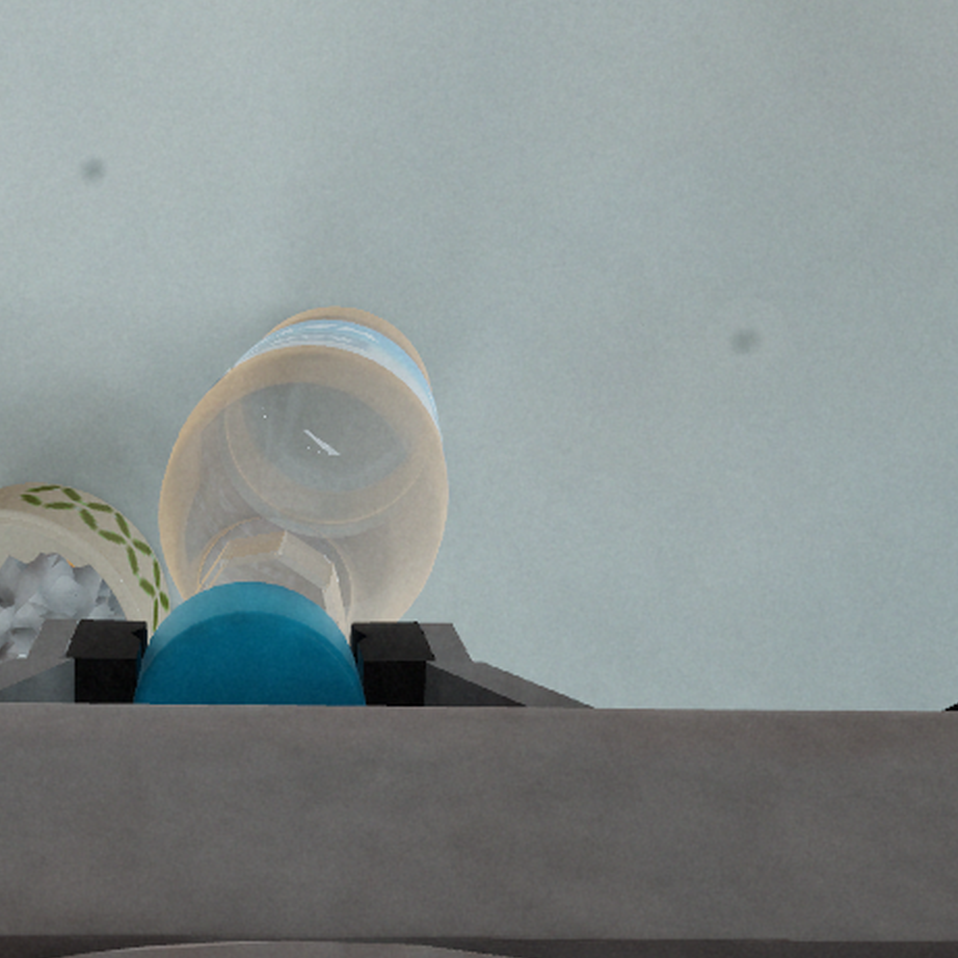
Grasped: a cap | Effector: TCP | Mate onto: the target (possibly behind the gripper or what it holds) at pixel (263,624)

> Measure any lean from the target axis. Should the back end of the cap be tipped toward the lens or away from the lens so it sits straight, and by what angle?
Away from the lens, 4.0°
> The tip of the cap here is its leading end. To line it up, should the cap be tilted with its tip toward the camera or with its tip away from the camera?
Tilt it 4.0° with its tip toward the camera.
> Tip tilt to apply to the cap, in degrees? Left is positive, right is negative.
-7.5°
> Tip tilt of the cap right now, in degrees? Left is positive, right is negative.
+7.5°
